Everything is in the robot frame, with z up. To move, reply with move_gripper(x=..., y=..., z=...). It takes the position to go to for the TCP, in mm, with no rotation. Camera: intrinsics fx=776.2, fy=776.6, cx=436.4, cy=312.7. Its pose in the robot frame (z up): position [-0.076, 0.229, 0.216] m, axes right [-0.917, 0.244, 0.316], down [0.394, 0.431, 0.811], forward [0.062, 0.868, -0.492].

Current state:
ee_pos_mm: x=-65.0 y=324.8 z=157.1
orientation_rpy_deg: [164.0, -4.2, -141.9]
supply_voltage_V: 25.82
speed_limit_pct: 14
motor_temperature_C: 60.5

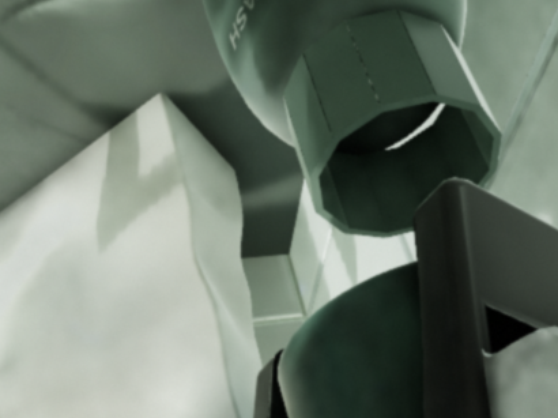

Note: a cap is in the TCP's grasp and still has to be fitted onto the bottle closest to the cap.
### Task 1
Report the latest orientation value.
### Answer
[164.0, -4.2, -141.9]
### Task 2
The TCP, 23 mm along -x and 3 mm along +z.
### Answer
move_gripper(x=-88.0, y=324.8, z=160.1)
